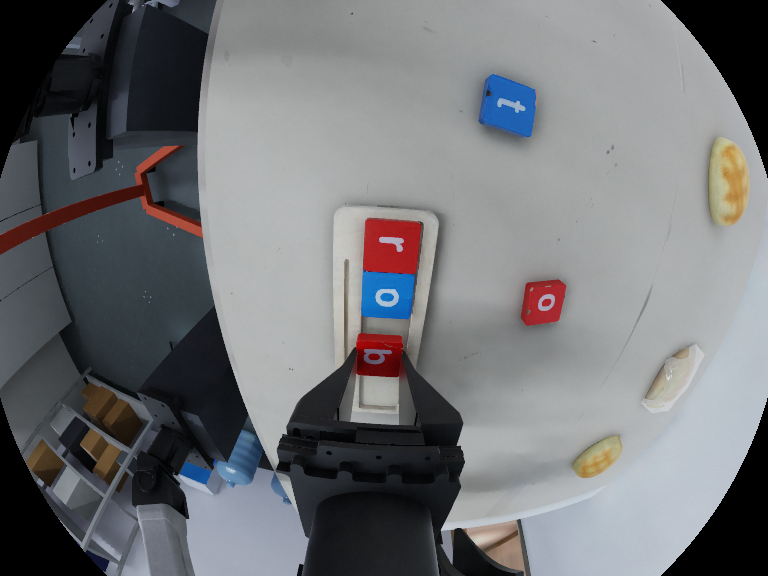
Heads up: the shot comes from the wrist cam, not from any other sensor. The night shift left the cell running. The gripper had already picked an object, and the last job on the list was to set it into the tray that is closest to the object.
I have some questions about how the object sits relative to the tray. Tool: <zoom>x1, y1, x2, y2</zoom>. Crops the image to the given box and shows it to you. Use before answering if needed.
<zoom>260, 190, 510, 440</zoom>
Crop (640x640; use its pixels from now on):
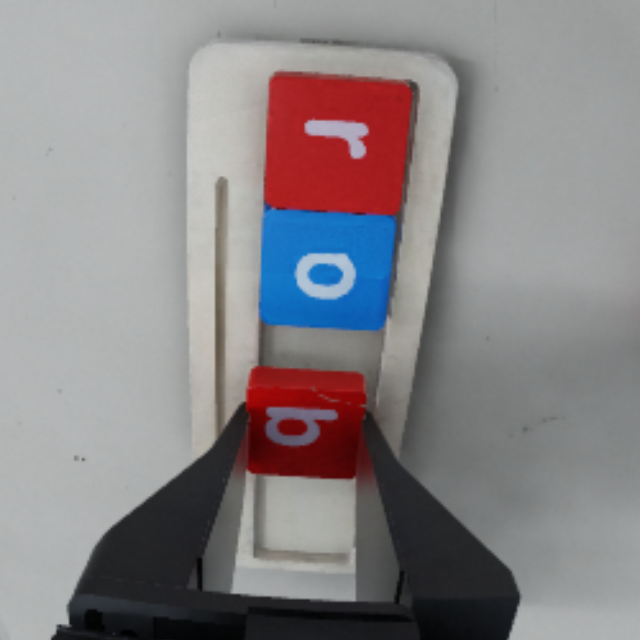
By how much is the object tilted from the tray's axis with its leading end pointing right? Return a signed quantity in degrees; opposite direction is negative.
0
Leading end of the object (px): (305,414)
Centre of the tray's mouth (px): (312,454)
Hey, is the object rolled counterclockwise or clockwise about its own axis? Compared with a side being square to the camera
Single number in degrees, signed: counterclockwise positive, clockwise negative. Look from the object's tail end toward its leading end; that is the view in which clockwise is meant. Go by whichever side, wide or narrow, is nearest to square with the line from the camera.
-1
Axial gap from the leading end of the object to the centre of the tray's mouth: 2.1 mm
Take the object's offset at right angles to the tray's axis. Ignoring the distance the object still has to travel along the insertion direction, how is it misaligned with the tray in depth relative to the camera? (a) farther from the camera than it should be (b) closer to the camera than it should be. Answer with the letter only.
b
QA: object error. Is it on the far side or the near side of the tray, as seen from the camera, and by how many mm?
Near side, 17.0 mm
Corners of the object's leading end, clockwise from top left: (249,364), (366,371), (355,459), (248,453)
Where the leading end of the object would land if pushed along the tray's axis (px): (305,410)
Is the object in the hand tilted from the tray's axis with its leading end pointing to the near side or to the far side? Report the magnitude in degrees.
1 degree to the far side
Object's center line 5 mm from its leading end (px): (304,426)
